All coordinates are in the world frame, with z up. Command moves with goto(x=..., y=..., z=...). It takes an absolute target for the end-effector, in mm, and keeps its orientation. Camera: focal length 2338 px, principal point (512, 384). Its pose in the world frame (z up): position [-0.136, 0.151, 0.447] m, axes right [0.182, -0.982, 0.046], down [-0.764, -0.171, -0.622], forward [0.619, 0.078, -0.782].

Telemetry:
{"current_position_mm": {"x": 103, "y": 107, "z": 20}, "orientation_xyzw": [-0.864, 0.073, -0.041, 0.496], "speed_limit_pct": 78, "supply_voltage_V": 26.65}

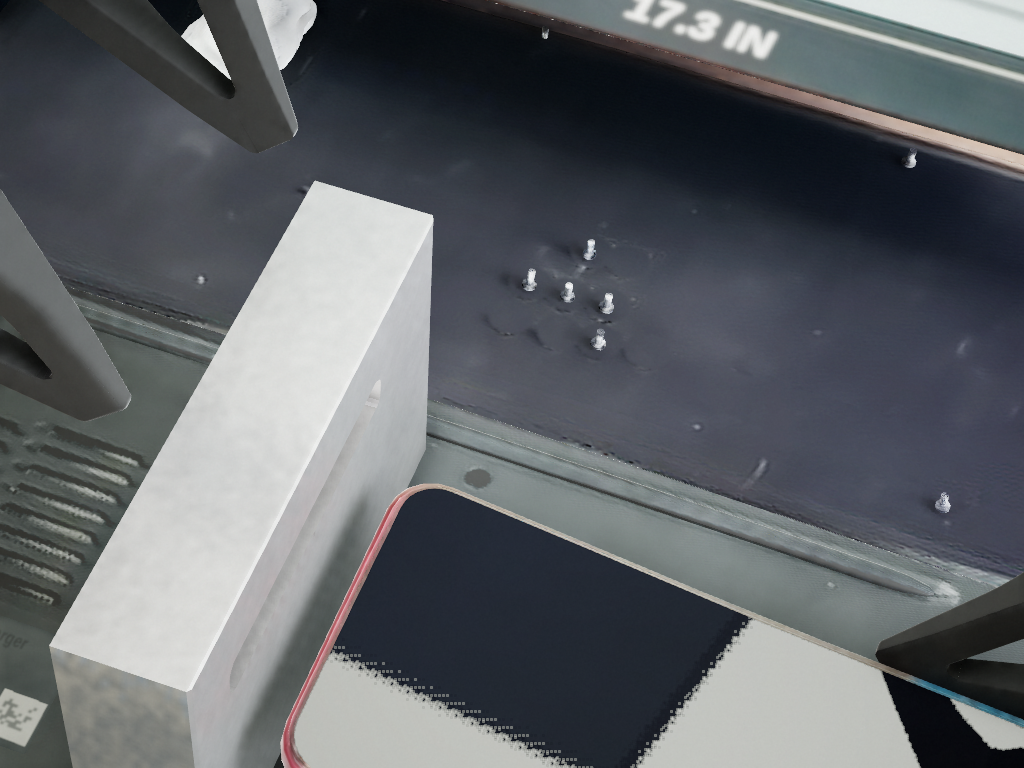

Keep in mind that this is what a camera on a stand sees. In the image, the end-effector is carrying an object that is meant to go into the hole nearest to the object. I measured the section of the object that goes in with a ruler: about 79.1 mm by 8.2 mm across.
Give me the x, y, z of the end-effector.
{"x": 103, "y": 107, "z": 20}

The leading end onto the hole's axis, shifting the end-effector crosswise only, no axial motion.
goto(x=110, y=106, z=37)
